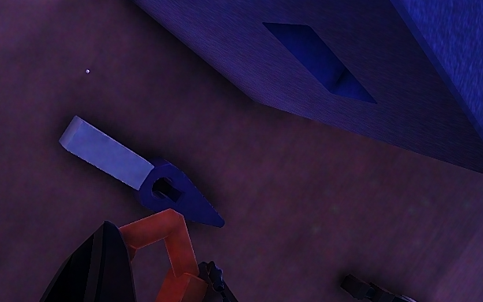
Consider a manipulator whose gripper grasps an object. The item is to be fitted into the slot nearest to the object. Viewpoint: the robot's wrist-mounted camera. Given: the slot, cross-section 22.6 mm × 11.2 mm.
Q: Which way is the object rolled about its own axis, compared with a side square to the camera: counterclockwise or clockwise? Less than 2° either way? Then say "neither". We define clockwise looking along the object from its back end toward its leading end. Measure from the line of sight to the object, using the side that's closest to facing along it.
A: clockwise

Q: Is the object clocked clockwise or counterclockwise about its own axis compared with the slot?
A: counterclockwise

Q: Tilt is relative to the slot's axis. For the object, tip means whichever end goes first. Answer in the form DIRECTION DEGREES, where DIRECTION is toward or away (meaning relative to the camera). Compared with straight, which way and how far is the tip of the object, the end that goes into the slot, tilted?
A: away 18

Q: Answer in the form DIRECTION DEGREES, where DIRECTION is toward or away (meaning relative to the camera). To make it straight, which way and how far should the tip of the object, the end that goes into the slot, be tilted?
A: toward 18
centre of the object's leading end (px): [175, 211]
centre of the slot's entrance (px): [321, 64]
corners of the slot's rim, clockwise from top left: [260, 22], [309, 25], [379, 104], [330, 93]
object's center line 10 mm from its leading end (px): [152, 264]
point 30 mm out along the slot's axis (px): [228, 214]
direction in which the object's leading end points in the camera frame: [0.39, -0.89, 0.24]
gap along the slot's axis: 34 mm
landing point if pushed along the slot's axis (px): [280, 39]
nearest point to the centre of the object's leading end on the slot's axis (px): [215, 235]
